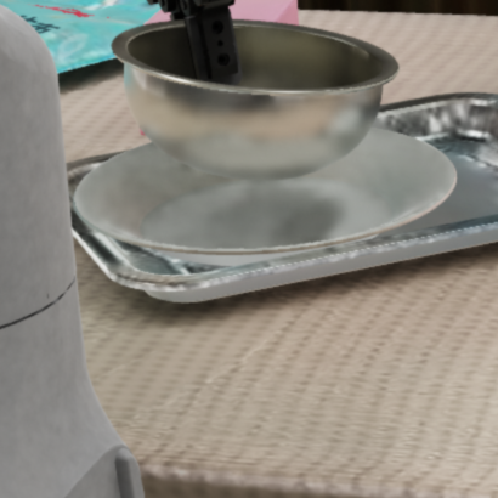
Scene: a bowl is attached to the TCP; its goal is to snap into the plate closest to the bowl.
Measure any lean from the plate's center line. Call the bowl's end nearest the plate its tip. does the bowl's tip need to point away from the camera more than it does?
yes
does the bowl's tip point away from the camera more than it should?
no
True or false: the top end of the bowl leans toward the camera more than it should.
False
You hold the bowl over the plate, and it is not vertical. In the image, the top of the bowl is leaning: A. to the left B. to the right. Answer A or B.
B
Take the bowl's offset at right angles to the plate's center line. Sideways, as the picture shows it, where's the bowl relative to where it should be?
Too far left
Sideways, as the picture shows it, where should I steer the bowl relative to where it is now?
Further right
